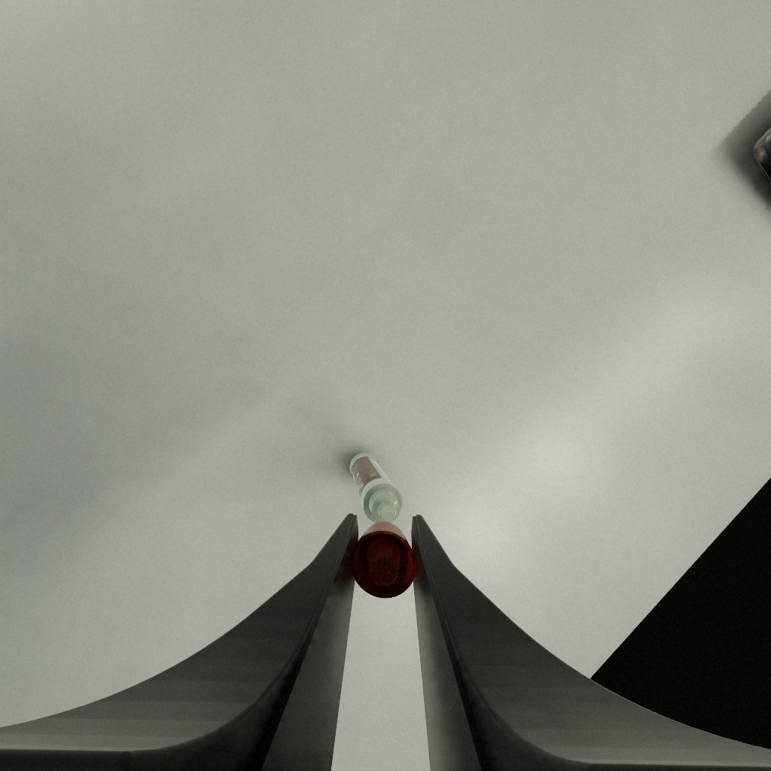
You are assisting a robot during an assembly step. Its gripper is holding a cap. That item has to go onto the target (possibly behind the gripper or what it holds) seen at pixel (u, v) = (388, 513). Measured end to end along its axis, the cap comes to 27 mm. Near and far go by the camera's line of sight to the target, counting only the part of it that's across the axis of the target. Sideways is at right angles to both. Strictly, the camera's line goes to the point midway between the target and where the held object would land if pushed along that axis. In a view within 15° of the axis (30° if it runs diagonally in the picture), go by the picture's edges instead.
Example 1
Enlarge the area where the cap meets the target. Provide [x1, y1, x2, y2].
[330, 490, 430, 590]
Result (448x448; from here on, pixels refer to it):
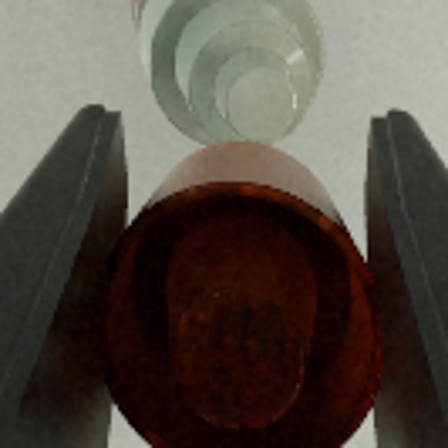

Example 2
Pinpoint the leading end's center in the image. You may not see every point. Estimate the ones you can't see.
(245, 240)

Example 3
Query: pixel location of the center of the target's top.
(261, 105)

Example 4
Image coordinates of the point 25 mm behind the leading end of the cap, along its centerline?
(215, 360)

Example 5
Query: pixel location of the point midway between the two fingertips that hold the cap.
(235, 145)

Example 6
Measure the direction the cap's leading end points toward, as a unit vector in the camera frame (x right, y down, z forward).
[0.07, 0.07, 1.00]

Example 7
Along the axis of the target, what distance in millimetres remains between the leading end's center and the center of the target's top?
24.0 mm

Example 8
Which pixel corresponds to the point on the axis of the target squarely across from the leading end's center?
(320, 194)

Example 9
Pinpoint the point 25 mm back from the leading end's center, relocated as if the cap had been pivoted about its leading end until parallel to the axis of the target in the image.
(316, 380)

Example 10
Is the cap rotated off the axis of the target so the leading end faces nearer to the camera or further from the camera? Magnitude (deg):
Further, 10 degrees

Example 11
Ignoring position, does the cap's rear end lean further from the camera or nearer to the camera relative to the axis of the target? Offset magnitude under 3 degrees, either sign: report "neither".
Nearer

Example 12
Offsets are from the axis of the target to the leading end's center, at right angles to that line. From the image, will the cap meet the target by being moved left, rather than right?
No

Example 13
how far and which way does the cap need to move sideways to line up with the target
6.5 mm right

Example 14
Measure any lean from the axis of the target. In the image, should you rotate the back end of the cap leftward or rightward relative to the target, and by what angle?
Rightward, 11°
